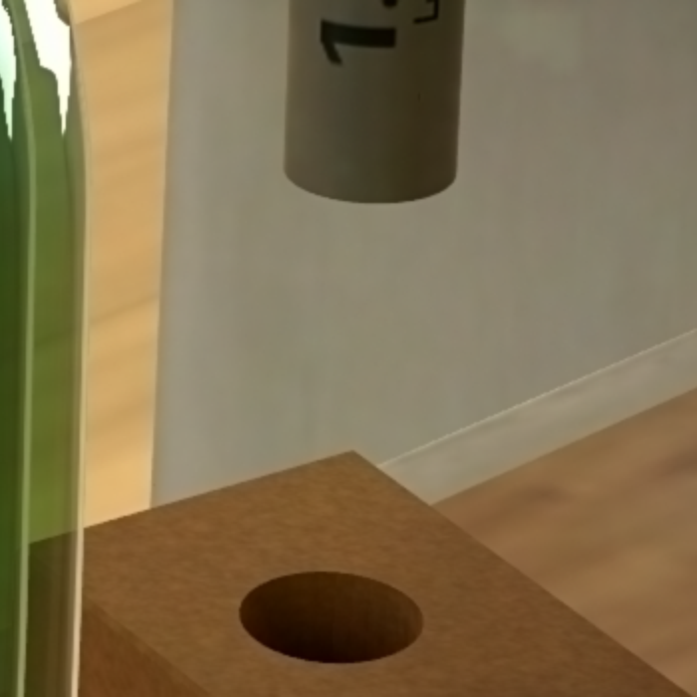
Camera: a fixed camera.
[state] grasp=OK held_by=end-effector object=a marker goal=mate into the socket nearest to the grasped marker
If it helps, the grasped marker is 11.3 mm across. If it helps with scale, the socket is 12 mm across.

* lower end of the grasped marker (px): x=369, y=173
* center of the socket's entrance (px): x=331, y=617
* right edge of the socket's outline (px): x=423, y=623
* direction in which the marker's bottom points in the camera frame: [-0.01, 0.90, 0.43]
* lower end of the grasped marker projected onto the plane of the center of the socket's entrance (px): x=340, y=579
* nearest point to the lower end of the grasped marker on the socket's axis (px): x=360, y=208
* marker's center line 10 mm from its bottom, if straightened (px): x=379, y=31
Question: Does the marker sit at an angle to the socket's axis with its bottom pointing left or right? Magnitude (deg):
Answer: 1° right
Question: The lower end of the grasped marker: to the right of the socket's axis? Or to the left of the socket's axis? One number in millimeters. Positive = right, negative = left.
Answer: 0.4
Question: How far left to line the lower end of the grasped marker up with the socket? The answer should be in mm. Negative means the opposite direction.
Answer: 0.4
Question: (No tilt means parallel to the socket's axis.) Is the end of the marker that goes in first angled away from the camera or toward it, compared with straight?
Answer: toward
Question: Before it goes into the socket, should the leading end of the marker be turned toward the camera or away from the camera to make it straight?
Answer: away
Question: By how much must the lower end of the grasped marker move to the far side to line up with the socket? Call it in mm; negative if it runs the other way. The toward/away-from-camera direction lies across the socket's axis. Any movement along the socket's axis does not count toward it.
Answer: -5.1
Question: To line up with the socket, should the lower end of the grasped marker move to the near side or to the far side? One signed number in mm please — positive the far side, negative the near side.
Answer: -5.1
